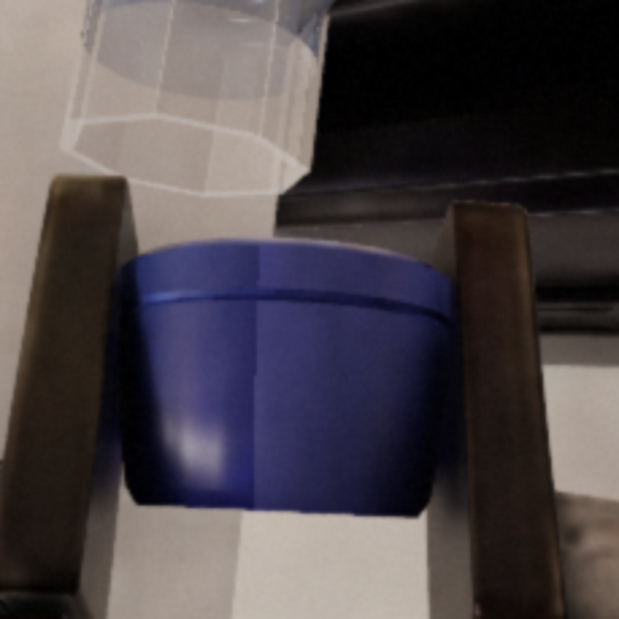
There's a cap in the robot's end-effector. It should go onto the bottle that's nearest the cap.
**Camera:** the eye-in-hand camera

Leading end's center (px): (284, 273)
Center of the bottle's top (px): (183, 159)
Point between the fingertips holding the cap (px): (284, 239)
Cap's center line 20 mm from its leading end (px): (276, 493)
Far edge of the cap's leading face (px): (273, 302)
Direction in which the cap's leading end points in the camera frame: [0.05, -0.94, 0.34]
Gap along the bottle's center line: 11.0 mm
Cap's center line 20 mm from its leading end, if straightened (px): (258, 491)
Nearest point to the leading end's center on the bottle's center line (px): (166, 264)
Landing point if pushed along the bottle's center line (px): (298, 165)
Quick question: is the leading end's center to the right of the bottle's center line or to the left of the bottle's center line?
Right
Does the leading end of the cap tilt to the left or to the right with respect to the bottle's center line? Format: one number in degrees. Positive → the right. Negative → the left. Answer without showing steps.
-5
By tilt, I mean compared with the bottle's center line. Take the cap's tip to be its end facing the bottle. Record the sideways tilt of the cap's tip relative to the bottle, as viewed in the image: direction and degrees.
Left, 5°
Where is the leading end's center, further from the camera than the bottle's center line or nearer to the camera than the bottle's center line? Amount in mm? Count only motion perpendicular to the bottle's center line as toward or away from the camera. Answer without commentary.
Nearer, 3.5 mm
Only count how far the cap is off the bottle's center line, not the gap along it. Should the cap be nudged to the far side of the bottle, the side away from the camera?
Yes
